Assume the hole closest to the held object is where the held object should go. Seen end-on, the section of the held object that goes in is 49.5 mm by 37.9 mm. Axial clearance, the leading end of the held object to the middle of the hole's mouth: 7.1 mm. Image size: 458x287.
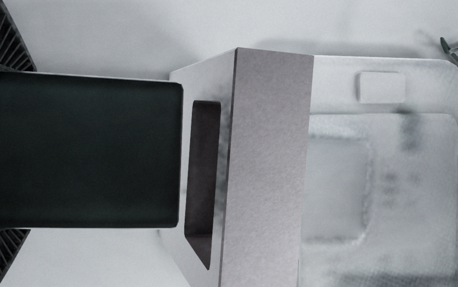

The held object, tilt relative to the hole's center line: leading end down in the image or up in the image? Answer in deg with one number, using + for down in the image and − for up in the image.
-1
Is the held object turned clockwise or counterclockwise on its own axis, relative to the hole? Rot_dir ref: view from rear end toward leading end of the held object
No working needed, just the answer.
Counterclockwise
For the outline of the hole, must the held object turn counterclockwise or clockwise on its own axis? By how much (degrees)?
6 degrees clockwise
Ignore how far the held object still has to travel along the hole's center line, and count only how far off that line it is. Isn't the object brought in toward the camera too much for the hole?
No
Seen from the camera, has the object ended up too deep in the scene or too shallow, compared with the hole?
Too deep
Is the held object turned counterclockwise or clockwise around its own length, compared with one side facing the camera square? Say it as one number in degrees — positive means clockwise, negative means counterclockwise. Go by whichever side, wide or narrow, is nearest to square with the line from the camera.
-1
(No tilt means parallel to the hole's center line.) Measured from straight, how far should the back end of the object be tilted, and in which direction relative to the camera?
6°, toward the camera
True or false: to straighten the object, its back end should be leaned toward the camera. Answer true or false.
true
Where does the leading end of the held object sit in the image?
(178, 154)
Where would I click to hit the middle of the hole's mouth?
(200, 177)
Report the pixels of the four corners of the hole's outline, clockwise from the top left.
(192, 100), (221, 98), (209, 272), (183, 239)
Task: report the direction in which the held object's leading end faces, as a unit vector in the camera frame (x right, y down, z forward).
[0.98, 0.03, 0.18]
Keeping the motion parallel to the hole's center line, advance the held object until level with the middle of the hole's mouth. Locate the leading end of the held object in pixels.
(197, 155)
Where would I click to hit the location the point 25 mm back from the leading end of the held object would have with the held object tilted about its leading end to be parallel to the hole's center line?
(107, 151)
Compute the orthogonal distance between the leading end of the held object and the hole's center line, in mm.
9.7
